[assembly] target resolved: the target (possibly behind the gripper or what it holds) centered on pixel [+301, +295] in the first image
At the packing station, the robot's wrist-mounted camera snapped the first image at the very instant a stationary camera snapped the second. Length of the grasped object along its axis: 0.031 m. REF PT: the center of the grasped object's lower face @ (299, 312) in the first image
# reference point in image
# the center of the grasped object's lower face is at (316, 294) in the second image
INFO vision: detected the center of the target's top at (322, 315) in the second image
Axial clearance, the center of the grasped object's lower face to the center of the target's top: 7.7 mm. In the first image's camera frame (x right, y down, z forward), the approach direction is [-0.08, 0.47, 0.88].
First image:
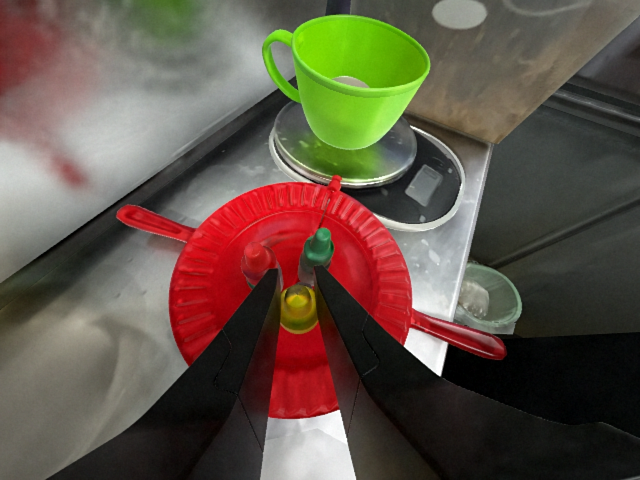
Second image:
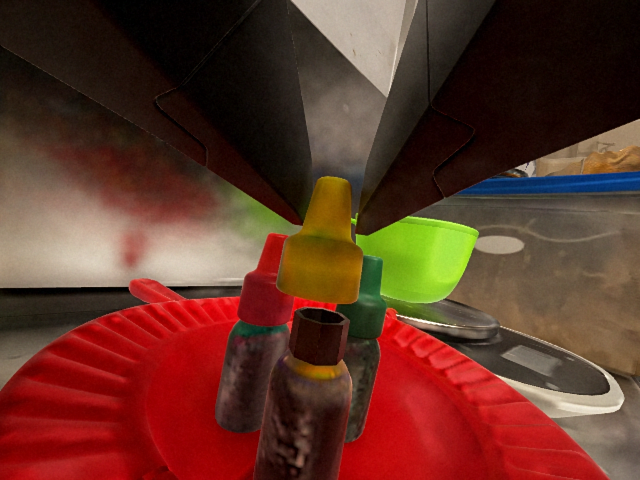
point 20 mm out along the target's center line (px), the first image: (301, 286)
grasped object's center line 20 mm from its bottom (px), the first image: (298, 302)
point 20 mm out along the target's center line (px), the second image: (333, 248)
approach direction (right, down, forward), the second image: [-0.17, 0.99, 0.00]
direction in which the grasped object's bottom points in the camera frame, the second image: [-0.16, 0.99, -0.04]
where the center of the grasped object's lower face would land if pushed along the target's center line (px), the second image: (311, 323)
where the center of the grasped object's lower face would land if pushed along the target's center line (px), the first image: (299, 314)
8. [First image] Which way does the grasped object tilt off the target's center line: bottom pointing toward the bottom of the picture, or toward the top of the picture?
down
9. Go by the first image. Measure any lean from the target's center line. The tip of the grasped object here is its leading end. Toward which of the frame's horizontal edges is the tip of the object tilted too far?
Toward the bottom edge
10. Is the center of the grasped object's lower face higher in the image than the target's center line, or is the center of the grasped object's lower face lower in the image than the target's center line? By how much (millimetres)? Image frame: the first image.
9.9 mm lower
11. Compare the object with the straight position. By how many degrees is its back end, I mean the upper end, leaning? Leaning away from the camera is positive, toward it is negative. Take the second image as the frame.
+2°
